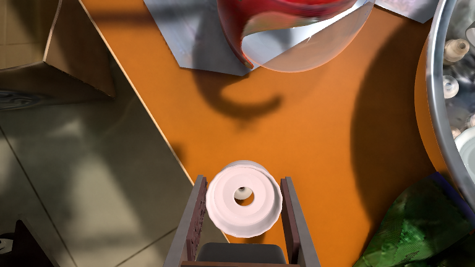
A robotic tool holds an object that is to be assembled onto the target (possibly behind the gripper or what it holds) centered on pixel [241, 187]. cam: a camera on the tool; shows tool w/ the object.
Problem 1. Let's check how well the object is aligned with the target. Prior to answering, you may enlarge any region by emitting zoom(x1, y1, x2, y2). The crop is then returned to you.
zoom(190, 140, 290, 240)
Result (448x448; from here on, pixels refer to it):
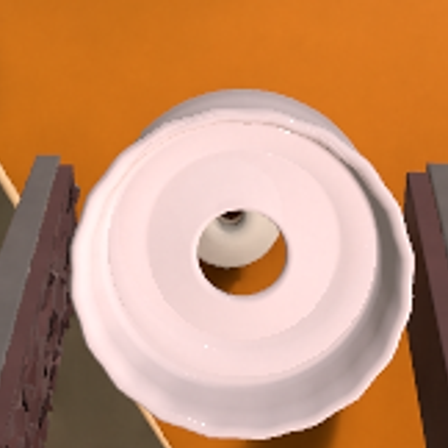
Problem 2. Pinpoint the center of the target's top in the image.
[229, 213]
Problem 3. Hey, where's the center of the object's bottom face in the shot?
[242, 220]
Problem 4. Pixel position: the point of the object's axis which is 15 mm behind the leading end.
[241, 256]
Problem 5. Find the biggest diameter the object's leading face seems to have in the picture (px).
269
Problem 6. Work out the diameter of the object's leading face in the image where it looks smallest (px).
258
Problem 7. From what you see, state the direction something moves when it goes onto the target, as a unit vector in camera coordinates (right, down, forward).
[0.04, 0.08, 1.00]
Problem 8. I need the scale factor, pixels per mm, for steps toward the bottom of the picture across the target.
6.4
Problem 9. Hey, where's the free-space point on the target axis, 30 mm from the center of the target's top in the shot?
[223, 238]
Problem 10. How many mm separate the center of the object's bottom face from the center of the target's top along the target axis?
Can't tell exactly when looking along the axis: roughly 0 to 18 mm. A look from the side would help.
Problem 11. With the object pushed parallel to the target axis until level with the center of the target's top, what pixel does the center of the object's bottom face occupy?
[243, 215]
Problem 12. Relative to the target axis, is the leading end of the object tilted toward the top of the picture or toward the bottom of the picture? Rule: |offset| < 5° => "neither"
up
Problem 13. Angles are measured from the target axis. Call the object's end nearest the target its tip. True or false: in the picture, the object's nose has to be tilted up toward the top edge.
False
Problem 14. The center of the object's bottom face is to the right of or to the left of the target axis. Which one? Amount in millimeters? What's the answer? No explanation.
2 mm right
